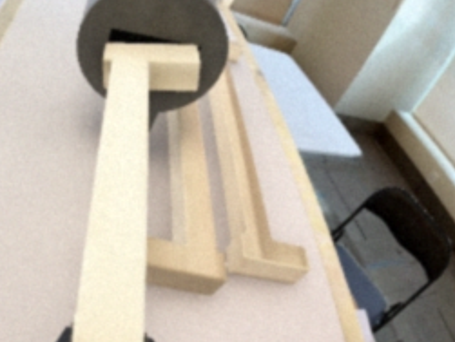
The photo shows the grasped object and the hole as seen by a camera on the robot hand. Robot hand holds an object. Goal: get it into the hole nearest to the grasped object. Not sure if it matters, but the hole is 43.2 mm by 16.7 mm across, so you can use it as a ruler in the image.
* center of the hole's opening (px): (152, 52)
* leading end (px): (151, 57)
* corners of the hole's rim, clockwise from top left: (111, 28), (201, 46), (191, 76), (104, 58)
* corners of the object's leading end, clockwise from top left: (105, 41), (197, 44), (194, 73), (106, 71)
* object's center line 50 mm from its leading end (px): (150, 125)
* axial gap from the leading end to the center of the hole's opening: 0.7 mm
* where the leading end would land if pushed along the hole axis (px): (151, 57)
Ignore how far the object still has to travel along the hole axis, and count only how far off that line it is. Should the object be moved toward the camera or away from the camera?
toward the camera
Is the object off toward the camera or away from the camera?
away from the camera
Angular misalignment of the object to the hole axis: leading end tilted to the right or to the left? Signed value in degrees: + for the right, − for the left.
1
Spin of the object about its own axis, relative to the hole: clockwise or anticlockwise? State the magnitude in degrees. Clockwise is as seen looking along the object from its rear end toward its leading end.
anticlockwise, 12 deg
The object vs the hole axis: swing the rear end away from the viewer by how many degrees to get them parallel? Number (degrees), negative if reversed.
0
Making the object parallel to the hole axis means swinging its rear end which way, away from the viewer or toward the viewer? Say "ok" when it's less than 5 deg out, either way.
ok
